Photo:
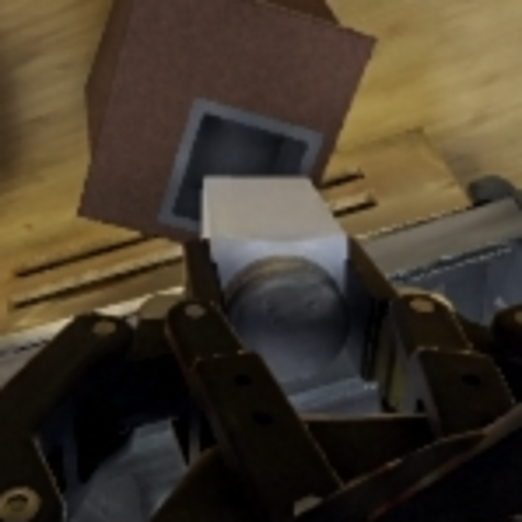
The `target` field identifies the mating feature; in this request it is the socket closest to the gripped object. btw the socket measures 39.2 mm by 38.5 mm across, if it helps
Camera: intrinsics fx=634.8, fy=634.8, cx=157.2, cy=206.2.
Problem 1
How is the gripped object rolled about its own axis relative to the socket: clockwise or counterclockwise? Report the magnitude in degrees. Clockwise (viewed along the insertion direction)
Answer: counterclockwise, 16 deg

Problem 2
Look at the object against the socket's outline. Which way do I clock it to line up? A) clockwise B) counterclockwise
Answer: A

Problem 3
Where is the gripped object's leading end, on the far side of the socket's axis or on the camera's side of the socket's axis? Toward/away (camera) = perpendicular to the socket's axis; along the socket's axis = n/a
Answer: far side

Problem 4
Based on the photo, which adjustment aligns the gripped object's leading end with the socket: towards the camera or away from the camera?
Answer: towards

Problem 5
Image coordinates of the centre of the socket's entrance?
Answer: (238, 179)

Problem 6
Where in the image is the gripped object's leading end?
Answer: (253, 226)

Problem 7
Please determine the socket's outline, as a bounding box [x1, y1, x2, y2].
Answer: [171, 112, 309, 241]

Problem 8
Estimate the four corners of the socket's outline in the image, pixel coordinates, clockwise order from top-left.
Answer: (203, 112), (309, 142), (271, 241), (171, 214)

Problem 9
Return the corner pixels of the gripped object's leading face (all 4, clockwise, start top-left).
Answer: (202, 176), (308, 176), (300, 273), (200, 272)

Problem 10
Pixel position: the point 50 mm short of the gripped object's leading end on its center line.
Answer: (275, 296)

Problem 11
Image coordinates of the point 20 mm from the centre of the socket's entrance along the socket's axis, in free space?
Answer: (244, 198)

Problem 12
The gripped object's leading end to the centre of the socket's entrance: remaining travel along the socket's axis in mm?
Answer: Unclear at this size: probably 16 to 40 mm. A closer look would help.

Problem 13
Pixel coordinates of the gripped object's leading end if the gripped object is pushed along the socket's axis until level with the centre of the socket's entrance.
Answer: (246, 204)
